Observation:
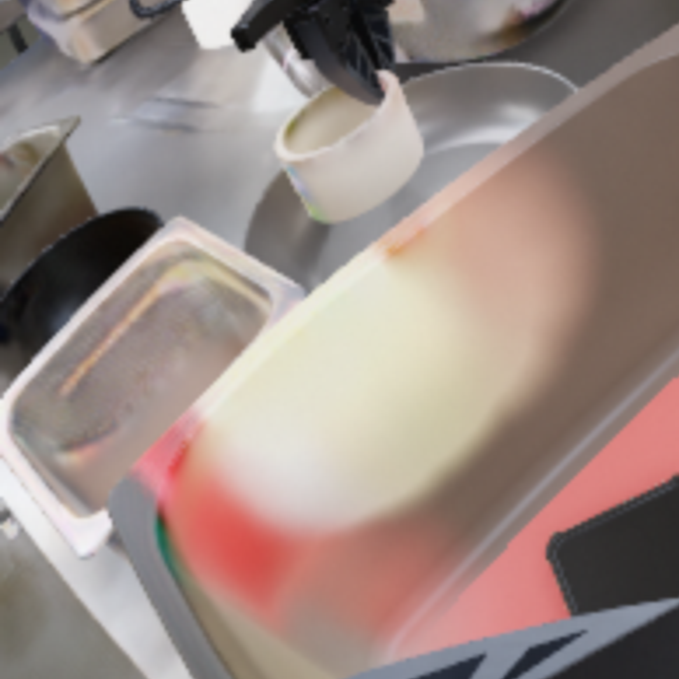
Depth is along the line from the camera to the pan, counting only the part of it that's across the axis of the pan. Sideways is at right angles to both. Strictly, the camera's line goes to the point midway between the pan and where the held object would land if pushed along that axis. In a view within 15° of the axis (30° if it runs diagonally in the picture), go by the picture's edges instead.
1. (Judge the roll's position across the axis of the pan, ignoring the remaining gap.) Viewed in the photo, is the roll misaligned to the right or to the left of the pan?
Left
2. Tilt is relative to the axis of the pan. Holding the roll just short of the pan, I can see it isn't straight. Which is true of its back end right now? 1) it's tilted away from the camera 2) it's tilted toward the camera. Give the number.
1
